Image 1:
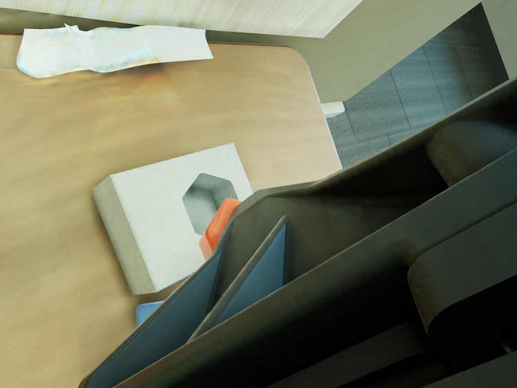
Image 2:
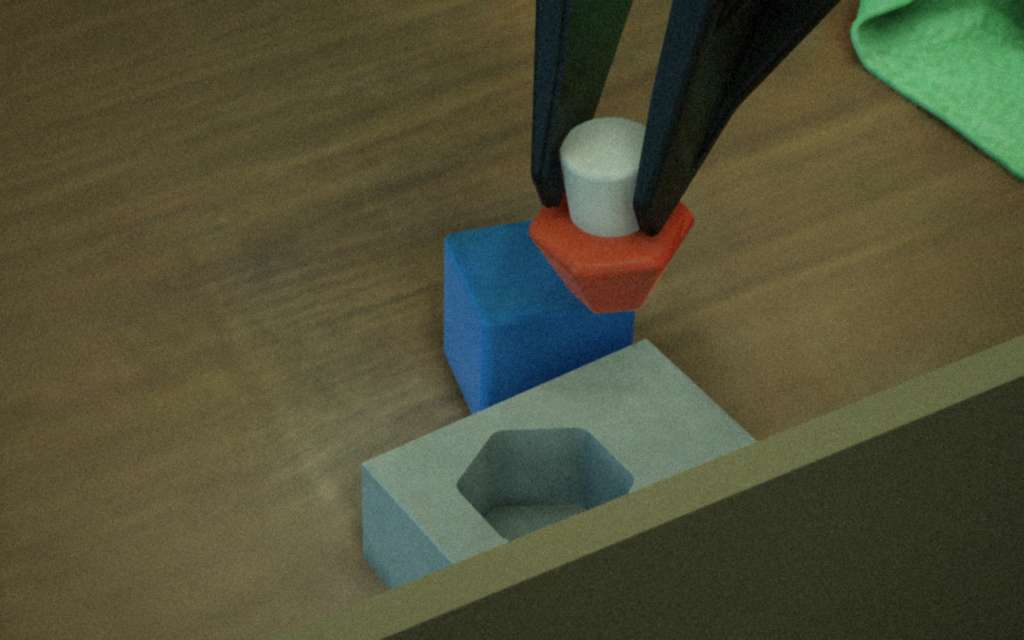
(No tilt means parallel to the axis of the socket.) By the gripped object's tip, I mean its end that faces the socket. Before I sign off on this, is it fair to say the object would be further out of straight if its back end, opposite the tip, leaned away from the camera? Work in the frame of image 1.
Yes
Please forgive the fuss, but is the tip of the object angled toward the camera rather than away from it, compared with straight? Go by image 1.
Yes
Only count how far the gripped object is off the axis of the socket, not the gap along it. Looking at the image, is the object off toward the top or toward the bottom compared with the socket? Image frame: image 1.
It's off toward the bottom of the image.
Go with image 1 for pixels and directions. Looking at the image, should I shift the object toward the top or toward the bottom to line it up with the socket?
Shift it toward the top of the image.
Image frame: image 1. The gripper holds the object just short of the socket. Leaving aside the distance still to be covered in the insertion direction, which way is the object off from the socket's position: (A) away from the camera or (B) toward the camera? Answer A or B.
B
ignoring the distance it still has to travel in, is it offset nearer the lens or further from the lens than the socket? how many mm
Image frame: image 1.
nearer the lens, 22 mm
